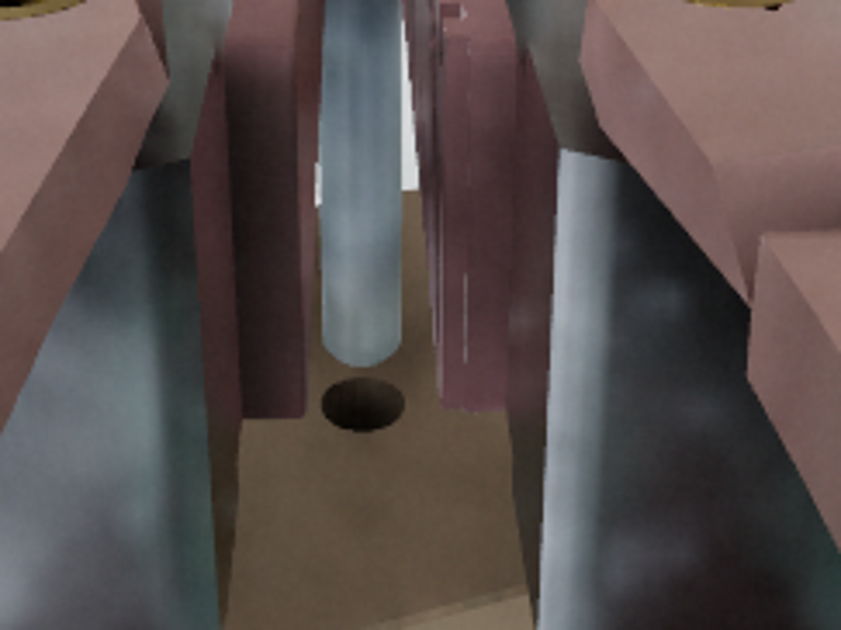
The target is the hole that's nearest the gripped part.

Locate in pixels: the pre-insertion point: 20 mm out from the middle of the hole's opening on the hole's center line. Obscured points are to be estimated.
[363, 227]
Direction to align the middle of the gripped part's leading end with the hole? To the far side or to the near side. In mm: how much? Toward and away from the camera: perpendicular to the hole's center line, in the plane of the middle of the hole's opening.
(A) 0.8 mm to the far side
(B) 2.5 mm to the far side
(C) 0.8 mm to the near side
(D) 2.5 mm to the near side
D
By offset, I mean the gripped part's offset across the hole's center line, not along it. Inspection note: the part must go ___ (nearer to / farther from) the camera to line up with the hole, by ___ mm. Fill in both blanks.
Nearer to, 2.5 mm
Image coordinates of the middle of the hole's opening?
[362, 403]
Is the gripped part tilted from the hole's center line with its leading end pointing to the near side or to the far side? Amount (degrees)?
4.3° to the far side
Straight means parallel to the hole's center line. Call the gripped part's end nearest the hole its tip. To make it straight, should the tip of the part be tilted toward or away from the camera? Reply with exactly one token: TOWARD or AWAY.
TOWARD
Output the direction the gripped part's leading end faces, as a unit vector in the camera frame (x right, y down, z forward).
[0.00, 0.91, 0.42]
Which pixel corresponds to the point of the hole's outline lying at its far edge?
[363, 377]
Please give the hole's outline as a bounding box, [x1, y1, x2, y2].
[320, 377, 405, 431]
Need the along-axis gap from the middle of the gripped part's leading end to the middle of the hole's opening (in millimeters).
5.0
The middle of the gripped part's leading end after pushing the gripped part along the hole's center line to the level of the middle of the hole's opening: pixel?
[362, 387]
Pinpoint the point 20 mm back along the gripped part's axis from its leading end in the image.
[360, 175]
